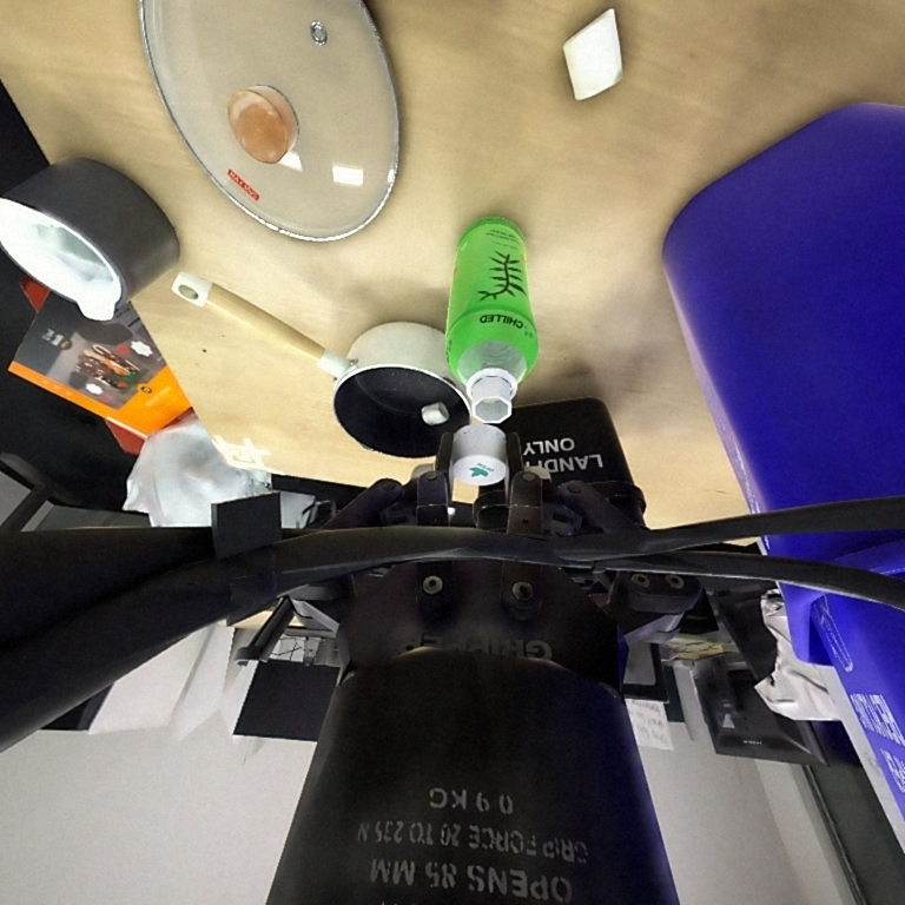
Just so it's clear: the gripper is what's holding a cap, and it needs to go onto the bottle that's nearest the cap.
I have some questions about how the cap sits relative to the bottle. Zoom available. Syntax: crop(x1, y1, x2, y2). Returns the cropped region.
crop(430, 350, 570, 490)
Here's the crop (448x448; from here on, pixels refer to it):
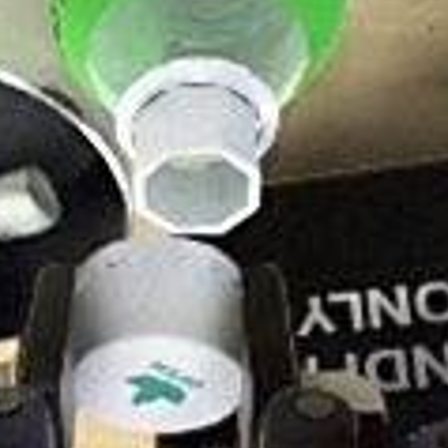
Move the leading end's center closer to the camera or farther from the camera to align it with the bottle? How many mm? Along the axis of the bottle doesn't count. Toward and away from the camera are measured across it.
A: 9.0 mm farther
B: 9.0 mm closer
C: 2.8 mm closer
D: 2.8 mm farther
D
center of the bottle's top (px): [196, 192]
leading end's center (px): [158, 290]
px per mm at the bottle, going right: 5.3
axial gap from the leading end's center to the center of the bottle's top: 25.9 mm
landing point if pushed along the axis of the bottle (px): [160, 182]
